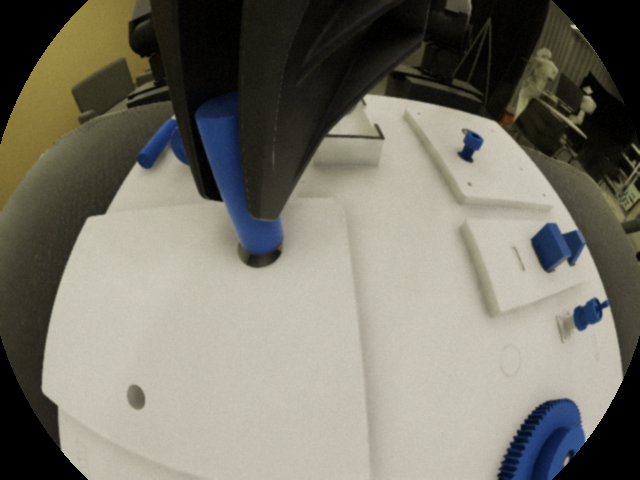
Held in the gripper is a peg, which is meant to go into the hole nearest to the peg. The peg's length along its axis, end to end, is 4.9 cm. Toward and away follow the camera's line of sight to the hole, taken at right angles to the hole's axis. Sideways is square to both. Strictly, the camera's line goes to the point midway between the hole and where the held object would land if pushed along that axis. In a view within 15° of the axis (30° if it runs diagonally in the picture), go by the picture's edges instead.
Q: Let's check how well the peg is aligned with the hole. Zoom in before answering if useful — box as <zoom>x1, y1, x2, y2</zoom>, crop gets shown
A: <zoom>120, 60, 410, 350</zoom>
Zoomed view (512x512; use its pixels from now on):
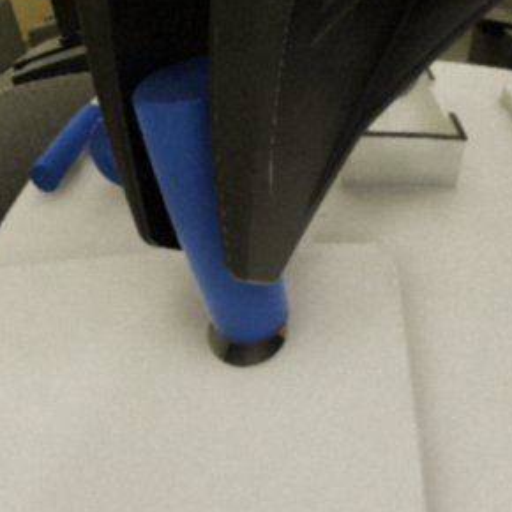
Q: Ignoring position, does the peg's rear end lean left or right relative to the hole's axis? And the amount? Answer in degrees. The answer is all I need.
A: right, 1.1 deg
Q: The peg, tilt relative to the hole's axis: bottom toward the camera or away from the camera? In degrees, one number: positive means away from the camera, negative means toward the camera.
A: -0.1
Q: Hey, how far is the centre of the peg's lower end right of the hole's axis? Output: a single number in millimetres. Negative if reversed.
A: +1.9
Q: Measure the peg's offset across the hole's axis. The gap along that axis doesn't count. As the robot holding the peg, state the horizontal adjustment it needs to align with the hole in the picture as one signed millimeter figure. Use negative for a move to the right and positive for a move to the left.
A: +1.9 mm
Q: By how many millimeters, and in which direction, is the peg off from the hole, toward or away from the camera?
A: 2.1 mm away from the camera
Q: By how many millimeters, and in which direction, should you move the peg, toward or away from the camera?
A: 2.1 mm toward the camera
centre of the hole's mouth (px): [246, 329]
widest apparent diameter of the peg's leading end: 78 px
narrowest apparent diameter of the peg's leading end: 63 px
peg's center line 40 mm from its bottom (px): [208, 139]
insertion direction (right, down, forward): [-0.03, 0.55, 0.83]
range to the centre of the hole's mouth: 8.4 cm
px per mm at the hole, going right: 4.8
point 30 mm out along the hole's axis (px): [211, 221]
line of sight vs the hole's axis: 34.1 deg
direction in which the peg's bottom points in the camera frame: [-0.05, 0.56, 0.83]
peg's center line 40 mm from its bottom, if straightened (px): [203, 140]
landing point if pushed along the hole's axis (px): [252, 318]
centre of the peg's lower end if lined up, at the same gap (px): [244, 323]
